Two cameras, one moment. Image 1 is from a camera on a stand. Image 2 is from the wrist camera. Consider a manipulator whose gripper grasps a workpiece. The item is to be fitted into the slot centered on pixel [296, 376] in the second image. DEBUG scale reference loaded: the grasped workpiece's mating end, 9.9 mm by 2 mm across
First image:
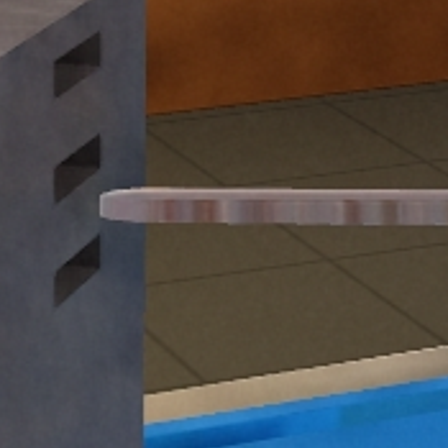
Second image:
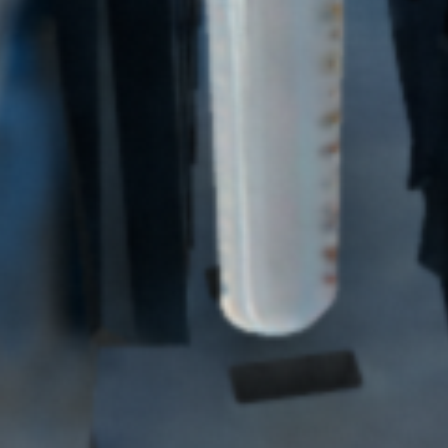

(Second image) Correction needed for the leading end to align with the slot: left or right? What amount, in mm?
Right, 2.7 mm
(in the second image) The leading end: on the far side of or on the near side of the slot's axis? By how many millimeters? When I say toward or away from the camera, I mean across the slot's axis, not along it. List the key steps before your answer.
The second image: leading end at (274, 325), slot at (296, 376)
The first image: leading end at (100, 204), slot at (78, 168)
Let g be the gap along the axis, d the offset away from the second image's camera, and s the offset to the right in the second image
s ≈ -2.7 mm
In the second image it looks 3.1 mm out along the axis: 0.62 g + 0.78 d + 0.01 s = 3.1
In the first image it looks 2.4 mm out along the axis: 0.94 g - 0.04 d - 0.35 s = 2.4
Solving: g = 1.7 mm, d = 2.7 mm
Answer: Far side, 2.7 mm
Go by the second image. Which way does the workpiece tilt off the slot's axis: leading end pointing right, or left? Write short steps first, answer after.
Leading end at (274, 325)
30 mm back along its center line: (271, 77)
If it were straight, that would be at (329, 50)
The difference has a component of 49.9 px left
At about 12.97 px/mm, that's 49.9 / 12.97 = 3.8 mm
Its tail end leans asin(3.8 / 30) = 7° that way, so its leading end points right
Answer: Right
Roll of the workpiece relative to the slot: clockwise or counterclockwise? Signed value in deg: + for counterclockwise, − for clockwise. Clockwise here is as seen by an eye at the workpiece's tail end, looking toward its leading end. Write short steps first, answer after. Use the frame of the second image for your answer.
Across its leading end, its midline runs from (236, 327) to (313, 323)
Matched to the slot, that would run from (237, 335) to (311, 316)
So it's rolled about 11° clockwise
Answer: -11
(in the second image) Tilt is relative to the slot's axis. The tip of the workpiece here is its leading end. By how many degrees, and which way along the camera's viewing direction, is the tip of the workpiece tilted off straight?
8° away from the camera
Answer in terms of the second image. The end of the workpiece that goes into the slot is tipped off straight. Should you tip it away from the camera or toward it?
toward
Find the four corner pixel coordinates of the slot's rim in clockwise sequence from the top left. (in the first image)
(54, 167), (100, 132), (100, 168), (54, 205)
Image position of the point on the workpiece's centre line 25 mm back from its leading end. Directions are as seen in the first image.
(377, 206)
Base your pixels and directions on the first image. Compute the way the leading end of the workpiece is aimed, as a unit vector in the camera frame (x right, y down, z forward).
[-0.97, 0.02, 0.23]
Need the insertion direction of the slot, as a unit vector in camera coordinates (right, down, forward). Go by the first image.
[-0.92, -0.07, 0.38]
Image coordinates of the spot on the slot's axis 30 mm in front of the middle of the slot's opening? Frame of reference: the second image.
(354, 100)
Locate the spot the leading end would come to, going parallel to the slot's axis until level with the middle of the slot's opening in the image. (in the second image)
(272, 340)
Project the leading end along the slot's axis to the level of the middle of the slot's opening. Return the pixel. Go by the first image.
(82, 201)
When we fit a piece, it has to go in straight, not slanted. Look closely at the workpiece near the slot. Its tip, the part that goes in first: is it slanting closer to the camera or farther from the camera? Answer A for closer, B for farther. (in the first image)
A
